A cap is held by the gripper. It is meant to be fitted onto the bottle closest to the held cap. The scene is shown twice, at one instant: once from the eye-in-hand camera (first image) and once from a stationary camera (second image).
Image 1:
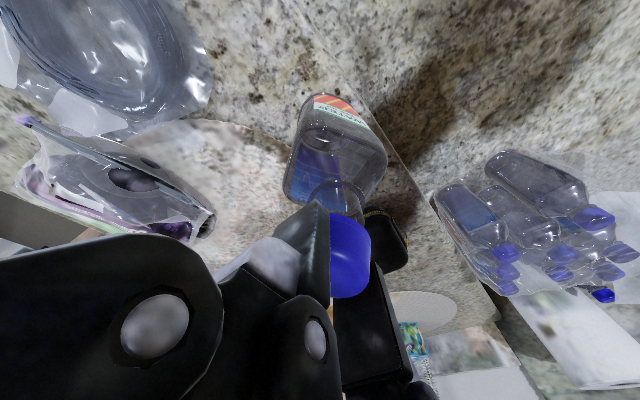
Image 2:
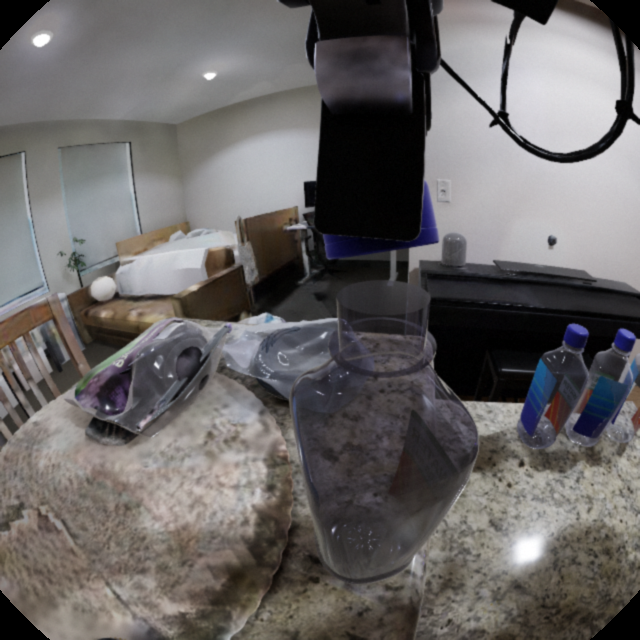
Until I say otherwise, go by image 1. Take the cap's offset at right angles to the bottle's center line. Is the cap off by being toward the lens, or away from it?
Toward the lens, 3.3 mm.

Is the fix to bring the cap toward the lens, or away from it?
Away from the lens, 3.3 mm.

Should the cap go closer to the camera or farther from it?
Farther

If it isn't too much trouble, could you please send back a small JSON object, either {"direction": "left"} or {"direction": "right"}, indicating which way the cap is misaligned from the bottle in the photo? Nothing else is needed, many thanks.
{"direction": "left"}

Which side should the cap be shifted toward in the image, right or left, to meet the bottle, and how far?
Right, 2.7 mm

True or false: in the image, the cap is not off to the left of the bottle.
False

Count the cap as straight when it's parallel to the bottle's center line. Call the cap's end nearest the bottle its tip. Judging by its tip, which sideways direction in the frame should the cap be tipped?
Left

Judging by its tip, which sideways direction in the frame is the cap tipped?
Right

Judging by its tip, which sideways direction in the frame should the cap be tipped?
Left

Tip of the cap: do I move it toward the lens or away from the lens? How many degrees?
Toward the lens, 2°

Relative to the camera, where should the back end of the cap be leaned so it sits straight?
Away from the camera
